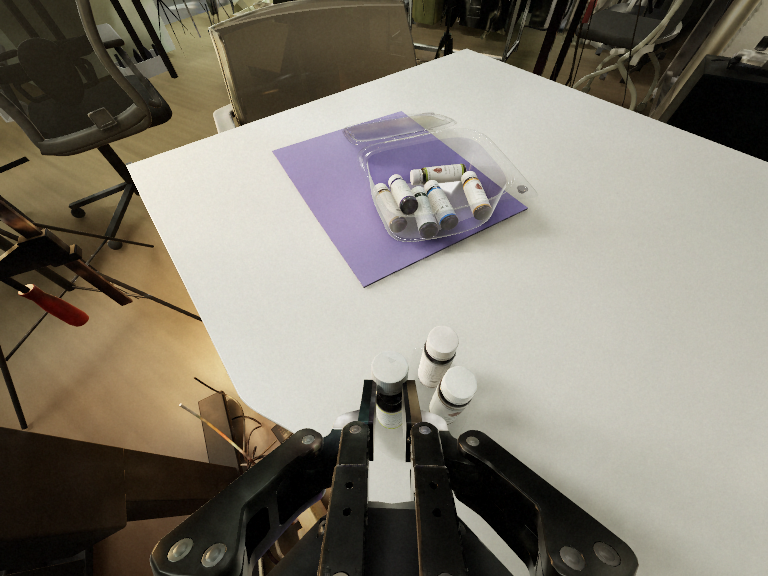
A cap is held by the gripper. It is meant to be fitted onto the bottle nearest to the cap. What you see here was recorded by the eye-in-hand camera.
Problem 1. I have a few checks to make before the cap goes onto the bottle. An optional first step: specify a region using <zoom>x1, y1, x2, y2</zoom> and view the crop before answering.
<zoom>330, 320, 430, 420</zoom>
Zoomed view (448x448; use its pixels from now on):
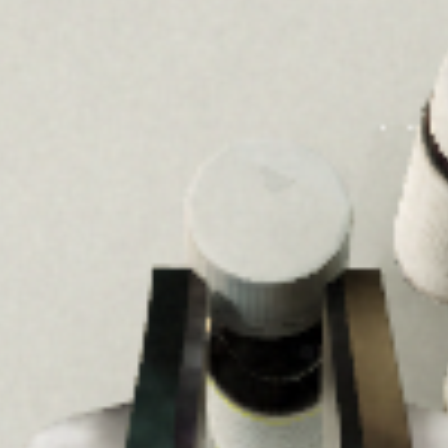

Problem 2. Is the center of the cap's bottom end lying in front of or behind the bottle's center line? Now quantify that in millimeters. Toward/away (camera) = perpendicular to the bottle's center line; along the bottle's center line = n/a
behind, 0.8 mm

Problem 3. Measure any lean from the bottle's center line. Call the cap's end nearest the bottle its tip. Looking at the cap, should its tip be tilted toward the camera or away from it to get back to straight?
away

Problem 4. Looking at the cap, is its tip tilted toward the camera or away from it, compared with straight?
toward

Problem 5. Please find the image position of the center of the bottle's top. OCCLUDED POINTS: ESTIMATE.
(277,315)

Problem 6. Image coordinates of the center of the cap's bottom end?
(265,261)

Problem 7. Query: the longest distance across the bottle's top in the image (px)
113 px

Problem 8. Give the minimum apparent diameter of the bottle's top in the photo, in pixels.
110 px

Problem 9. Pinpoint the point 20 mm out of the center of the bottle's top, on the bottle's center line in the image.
(278,272)

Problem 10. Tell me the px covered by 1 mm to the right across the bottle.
6.9

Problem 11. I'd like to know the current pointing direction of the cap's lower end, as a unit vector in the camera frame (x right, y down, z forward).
[-0.01, 0.72, 0.69]

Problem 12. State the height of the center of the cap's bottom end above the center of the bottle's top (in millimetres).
22.1 mm

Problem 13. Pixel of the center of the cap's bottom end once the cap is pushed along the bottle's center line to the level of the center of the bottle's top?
(265,310)
